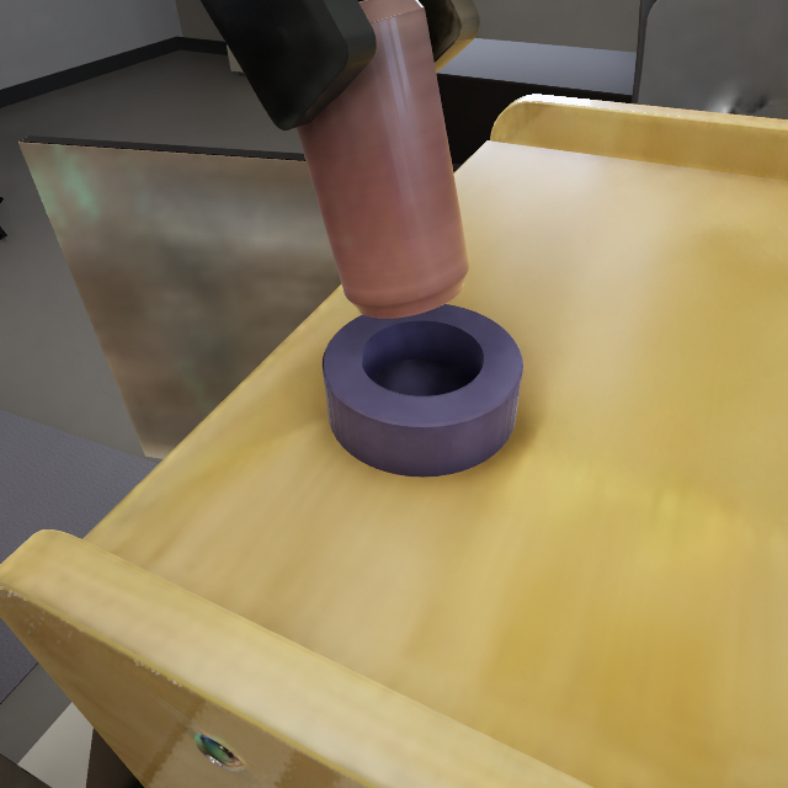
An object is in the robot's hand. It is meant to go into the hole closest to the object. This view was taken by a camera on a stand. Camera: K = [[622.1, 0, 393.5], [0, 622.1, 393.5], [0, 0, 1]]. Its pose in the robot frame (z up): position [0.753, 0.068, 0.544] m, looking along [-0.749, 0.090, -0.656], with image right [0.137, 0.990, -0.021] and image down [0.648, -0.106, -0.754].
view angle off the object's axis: 68°
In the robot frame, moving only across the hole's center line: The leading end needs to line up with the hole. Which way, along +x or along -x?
+x
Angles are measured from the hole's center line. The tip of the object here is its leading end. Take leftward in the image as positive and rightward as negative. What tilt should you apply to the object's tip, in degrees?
12°
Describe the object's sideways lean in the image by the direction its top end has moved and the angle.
Left, 12°
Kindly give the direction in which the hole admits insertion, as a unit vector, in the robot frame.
[0.00, 0.00, -1.00]
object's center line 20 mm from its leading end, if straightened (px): (409, 206)
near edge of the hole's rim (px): (422, 396)
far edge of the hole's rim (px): (421, 320)
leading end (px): (410, 293)
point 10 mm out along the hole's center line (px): (422, 319)
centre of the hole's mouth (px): (422, 355)
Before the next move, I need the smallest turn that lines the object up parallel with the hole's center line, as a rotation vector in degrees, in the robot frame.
[-10, 11, 0]
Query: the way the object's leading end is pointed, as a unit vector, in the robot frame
[0.19, 0.18, -0.96]
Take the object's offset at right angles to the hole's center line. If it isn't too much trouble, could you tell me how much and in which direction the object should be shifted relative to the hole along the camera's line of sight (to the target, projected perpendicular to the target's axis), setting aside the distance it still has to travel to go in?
1.3 mm toward the camera
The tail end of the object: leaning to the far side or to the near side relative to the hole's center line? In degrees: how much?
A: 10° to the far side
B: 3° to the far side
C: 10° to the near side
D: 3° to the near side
A
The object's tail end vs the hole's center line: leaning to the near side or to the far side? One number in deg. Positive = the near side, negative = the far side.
-10
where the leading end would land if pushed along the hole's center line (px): (410, 352)
